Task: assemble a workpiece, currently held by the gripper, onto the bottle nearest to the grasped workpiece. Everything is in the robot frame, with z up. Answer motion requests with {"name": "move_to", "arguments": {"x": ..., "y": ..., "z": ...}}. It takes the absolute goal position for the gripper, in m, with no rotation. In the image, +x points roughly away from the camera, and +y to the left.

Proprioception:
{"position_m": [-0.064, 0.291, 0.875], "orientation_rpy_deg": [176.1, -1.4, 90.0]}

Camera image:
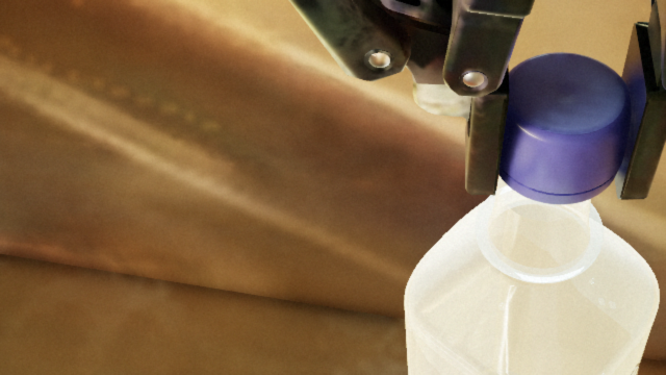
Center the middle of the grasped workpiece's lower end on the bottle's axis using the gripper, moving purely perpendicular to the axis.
{"name": "move_to", "arguments": {"x": -0.061, "y": 0.292, "z": 0.875}}
